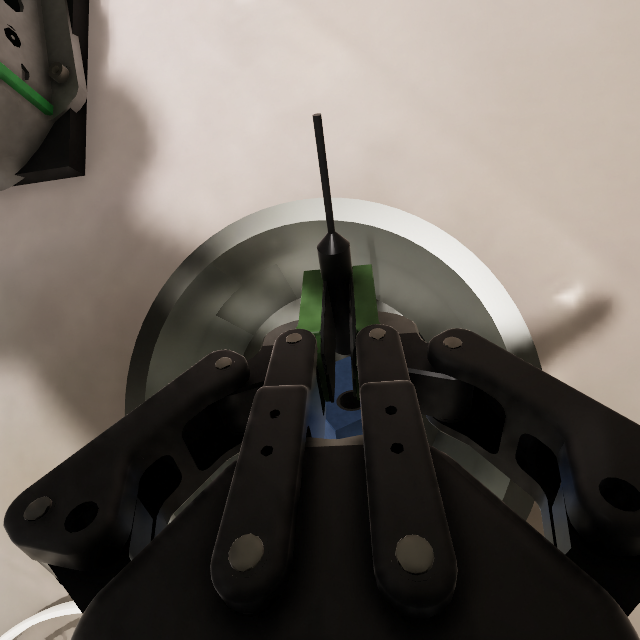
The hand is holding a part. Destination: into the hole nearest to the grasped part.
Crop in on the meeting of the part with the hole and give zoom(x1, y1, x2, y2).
zoom(250, 260, 470, 480)
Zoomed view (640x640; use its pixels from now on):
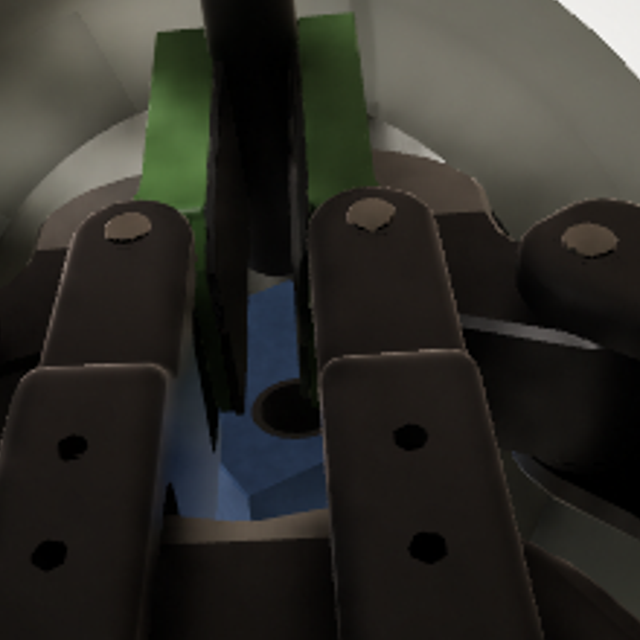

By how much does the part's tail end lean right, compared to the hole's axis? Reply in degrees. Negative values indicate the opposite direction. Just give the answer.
0.0

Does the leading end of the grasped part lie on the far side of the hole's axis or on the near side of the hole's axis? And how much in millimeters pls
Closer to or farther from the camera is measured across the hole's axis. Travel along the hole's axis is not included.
Near side, 0.5 mm

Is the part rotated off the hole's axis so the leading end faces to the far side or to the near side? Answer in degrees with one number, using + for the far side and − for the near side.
15.3

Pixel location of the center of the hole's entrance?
[299, 407]

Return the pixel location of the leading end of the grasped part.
[280, 262]

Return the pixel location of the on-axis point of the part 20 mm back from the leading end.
[267, 156]

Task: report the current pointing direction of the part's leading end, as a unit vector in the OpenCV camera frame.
[0.13, 0.74, 0.66]

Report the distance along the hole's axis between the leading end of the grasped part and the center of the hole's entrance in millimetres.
26.2 mm

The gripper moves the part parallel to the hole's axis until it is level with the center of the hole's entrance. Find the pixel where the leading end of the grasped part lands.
[298, 409]

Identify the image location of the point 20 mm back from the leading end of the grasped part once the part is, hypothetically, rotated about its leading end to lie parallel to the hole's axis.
[264, 134]
